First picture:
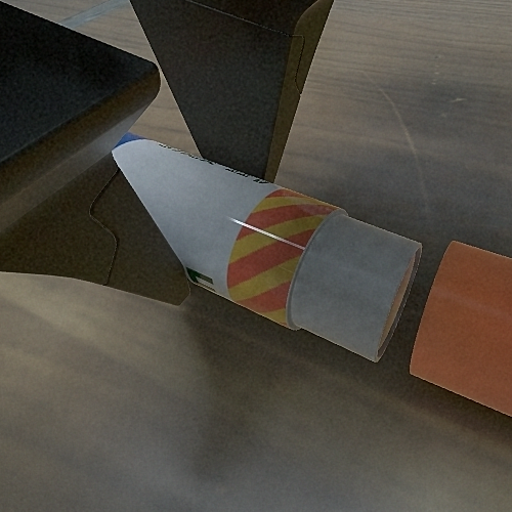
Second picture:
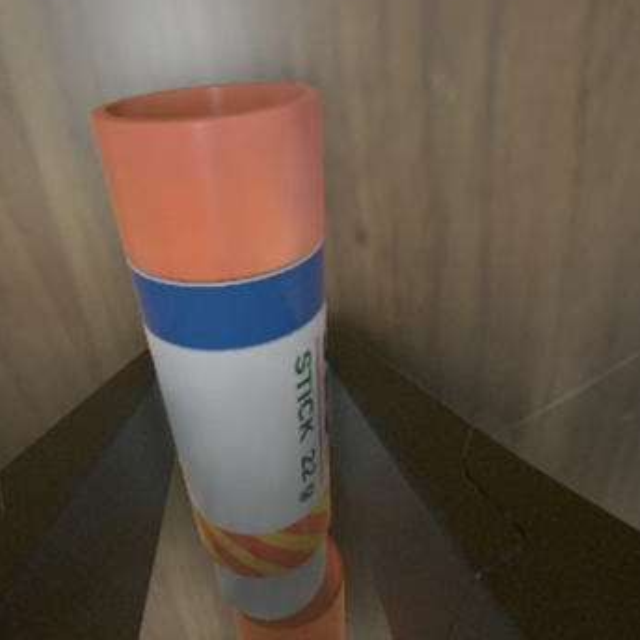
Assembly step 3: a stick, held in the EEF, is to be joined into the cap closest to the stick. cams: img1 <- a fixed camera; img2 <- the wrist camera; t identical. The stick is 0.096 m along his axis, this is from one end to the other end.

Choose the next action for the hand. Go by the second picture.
Tilt the stick's back end 5° away from the camera, pivoting on its leading end. Move the stick 2.9 mm right and 1.8 mm away from the camera. Then push it straight in.

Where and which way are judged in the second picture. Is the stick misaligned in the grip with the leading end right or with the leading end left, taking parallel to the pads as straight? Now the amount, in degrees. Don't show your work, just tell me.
0°

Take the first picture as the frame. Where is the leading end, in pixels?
(400,301)

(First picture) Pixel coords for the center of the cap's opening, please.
(433,305)

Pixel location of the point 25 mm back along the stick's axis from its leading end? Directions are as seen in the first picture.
(292,256)

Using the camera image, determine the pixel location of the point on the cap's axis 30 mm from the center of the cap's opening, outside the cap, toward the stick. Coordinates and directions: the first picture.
(305,259)

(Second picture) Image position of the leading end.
(271,560)

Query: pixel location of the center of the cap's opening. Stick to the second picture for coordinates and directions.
(284,567)

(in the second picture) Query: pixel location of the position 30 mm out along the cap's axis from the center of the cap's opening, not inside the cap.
(274,474)

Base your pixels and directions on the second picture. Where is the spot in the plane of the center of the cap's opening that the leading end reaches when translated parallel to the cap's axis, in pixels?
(273,577)

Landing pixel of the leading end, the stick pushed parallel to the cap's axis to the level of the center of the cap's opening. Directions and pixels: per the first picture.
(429,312)

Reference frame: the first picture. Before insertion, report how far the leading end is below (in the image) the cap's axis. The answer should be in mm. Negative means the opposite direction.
1.5
